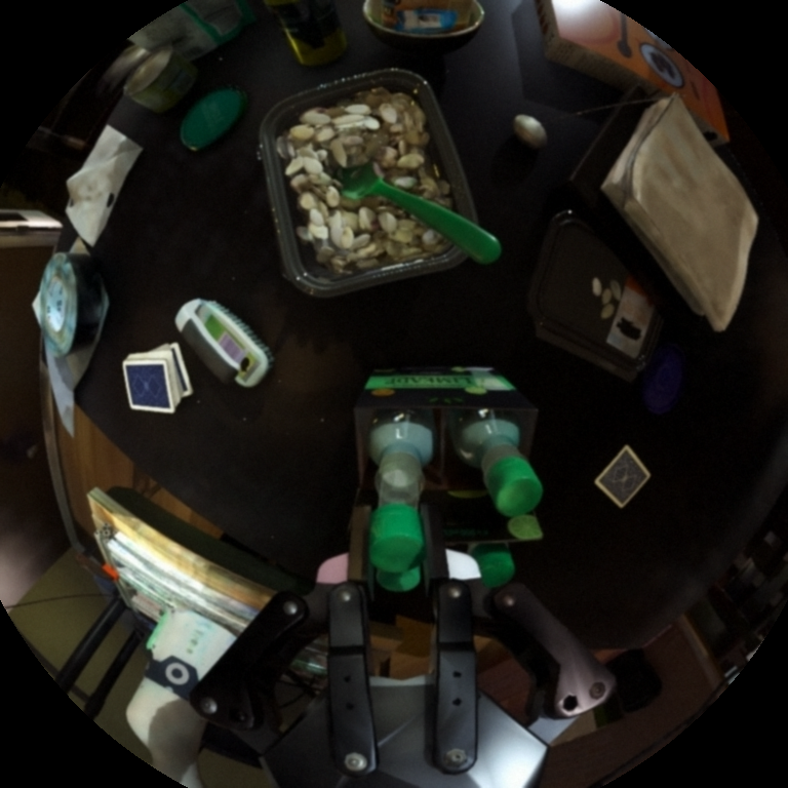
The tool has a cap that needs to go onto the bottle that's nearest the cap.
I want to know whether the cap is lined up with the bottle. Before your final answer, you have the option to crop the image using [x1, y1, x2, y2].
[360, 470, 480, 590]
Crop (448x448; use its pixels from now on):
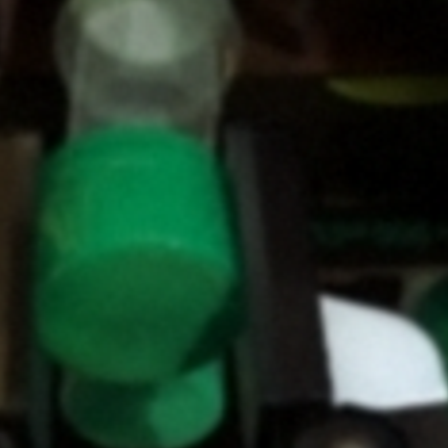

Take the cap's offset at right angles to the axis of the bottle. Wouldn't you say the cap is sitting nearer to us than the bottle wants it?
No

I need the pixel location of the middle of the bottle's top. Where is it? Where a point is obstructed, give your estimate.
(142, 130)

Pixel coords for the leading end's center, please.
(130, 201)

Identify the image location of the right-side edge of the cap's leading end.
(231, 201)

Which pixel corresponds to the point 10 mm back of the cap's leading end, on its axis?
(134, 258)

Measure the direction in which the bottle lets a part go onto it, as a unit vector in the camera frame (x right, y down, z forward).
[0.05, -0.30, 0.95]

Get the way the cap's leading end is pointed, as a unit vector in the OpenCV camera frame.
[-0.04, -0.30, 0.95]

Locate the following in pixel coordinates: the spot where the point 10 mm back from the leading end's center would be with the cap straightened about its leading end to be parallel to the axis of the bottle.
(127, 258)

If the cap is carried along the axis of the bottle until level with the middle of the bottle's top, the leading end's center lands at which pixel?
(134, 149)

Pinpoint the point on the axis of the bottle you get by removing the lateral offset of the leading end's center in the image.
(139, 183)
